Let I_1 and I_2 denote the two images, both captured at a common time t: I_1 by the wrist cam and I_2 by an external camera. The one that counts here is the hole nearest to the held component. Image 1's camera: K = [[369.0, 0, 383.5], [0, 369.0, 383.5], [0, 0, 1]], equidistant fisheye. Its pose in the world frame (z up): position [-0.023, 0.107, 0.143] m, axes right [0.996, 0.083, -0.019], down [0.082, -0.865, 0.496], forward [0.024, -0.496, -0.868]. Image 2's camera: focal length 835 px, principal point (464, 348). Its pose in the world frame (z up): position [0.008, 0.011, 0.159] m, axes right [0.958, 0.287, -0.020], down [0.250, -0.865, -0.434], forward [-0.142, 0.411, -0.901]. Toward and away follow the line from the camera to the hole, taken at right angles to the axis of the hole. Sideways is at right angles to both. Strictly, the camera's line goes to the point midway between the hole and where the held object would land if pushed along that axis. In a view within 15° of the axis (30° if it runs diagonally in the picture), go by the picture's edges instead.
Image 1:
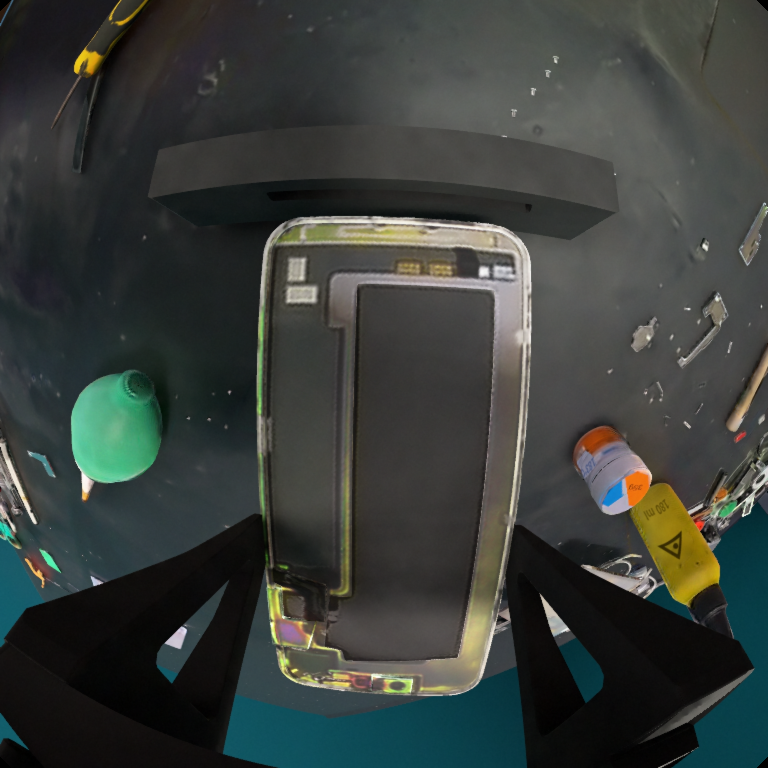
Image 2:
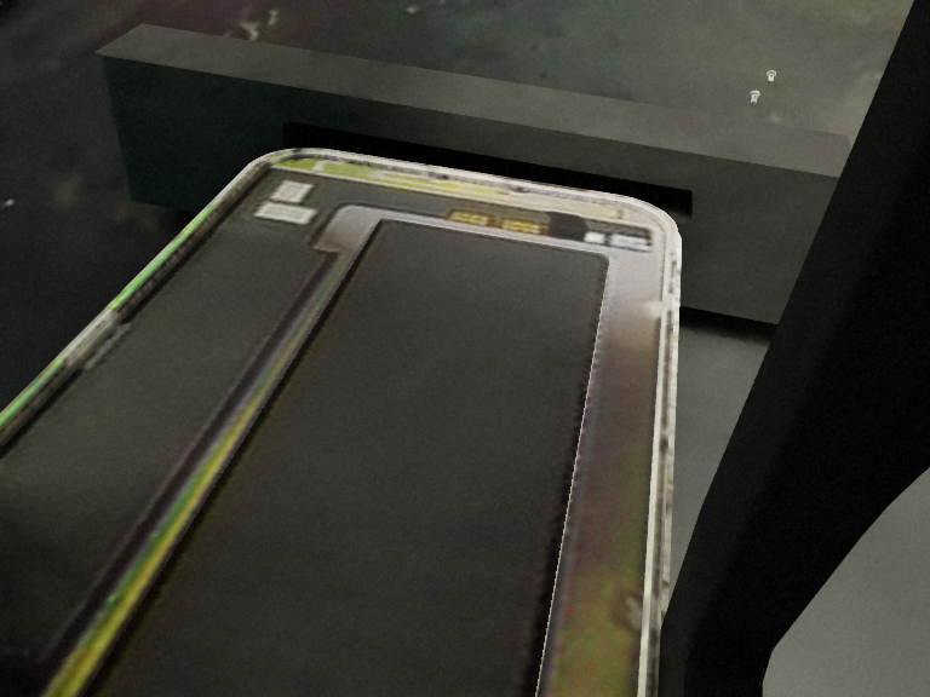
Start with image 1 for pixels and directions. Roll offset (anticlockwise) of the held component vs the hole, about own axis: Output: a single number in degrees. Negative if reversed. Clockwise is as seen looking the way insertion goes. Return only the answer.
+1.0

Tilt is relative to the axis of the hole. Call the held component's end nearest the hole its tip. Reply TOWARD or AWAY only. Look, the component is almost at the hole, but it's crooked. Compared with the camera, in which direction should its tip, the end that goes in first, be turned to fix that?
TOWARD

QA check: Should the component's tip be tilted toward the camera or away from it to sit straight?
The tip should be tilted 1.6° toward the camera.

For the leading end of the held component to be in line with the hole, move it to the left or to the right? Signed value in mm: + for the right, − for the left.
0

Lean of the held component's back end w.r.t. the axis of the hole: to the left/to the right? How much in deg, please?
Left, 0.3 deg

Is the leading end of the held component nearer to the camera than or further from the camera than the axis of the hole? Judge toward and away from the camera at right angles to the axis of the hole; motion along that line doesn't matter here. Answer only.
Nearer

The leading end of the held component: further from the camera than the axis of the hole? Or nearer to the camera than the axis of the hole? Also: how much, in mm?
Nearer, 3 mm

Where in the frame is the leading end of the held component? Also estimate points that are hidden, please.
(400, 215)

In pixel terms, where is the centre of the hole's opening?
(400, 195)

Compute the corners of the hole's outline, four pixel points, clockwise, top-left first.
(265, 192), (536, 205), (528, 213), (272, 201)

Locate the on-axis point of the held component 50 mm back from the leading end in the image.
(391, 393)

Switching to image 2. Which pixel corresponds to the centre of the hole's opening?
(481, 171)

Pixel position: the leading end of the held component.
(473, 176)

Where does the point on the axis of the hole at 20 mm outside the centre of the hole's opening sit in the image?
(455, 223)

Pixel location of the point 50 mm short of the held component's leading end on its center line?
(389, 333)

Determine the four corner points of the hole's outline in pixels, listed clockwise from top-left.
(282, 120), (698, 191), (689, 225), (285, 153)

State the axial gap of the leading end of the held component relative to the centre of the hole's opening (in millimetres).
8 mm

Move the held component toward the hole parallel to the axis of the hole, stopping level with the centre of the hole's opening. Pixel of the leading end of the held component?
(482, 157)

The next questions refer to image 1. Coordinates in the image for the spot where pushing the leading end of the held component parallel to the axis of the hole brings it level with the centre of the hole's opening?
(401, 191)

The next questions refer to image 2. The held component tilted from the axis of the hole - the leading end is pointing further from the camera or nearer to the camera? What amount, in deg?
Further, 1.4 deg

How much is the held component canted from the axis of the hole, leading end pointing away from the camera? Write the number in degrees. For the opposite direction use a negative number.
+1.4
